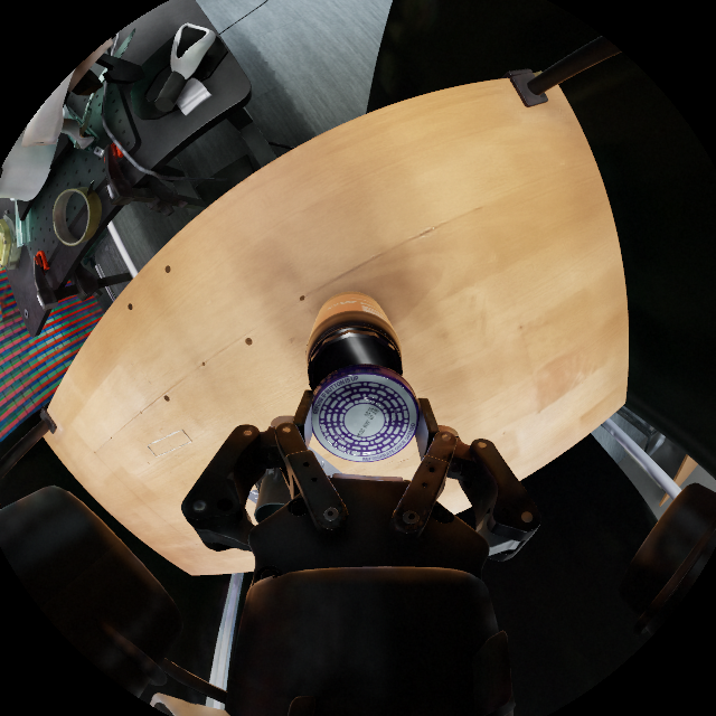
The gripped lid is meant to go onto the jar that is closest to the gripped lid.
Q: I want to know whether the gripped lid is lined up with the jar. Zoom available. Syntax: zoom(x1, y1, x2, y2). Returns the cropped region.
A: zoom(230, 290, 460, 520)
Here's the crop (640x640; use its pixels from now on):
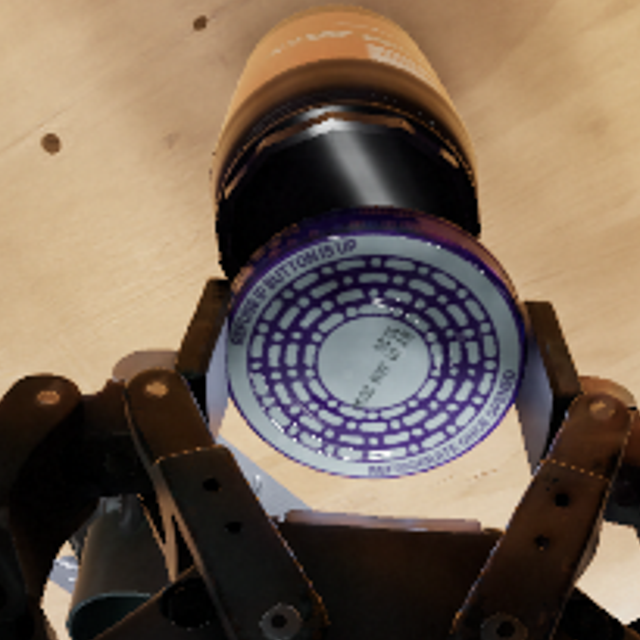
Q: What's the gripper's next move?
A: Swing the gripped lid's tail end 4° to the right, pivoting on its leading end. Shift the gripped lid 0.27 cm to the left and 1.87 cm nearer to the camera. Then push it straight on.
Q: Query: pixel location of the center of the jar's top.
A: [350, 246]
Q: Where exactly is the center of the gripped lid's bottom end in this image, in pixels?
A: [373, 343]
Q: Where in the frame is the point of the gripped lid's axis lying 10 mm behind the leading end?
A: [373, 369]
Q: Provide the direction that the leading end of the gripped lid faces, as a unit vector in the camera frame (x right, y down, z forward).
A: [0.01, -0.36, 0.93]
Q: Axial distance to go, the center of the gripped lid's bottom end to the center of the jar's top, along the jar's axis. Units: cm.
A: 1.23 cm
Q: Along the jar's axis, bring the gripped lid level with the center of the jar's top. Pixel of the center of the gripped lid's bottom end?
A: [369, 315]
